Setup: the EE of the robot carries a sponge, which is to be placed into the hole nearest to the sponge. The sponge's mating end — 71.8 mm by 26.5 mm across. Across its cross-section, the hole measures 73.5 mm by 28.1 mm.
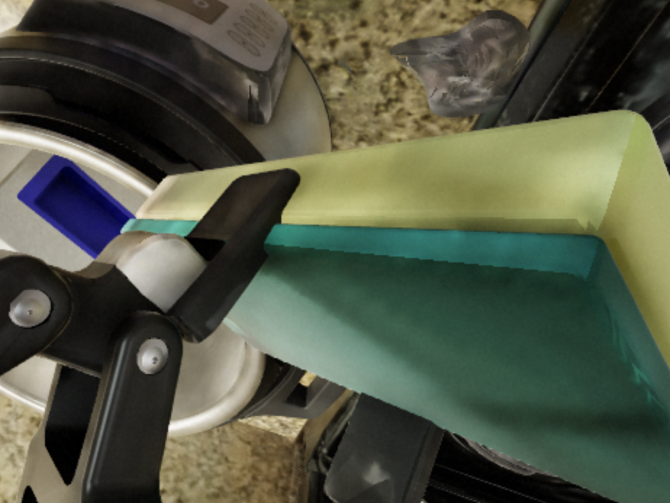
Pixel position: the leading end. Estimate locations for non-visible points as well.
[211, 266]
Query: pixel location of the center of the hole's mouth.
[100, 225]
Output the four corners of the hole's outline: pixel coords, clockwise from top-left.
[66, 163], [160, 244], [133, 283], [32, 202]
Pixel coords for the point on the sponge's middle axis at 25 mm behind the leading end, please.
[252, 275]
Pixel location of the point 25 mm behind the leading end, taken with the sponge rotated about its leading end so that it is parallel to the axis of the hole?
[254, 269]
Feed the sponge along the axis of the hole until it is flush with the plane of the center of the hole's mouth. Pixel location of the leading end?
[101, 258]
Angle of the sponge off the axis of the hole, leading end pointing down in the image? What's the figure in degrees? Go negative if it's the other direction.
-4
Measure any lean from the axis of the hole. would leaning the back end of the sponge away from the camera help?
yes
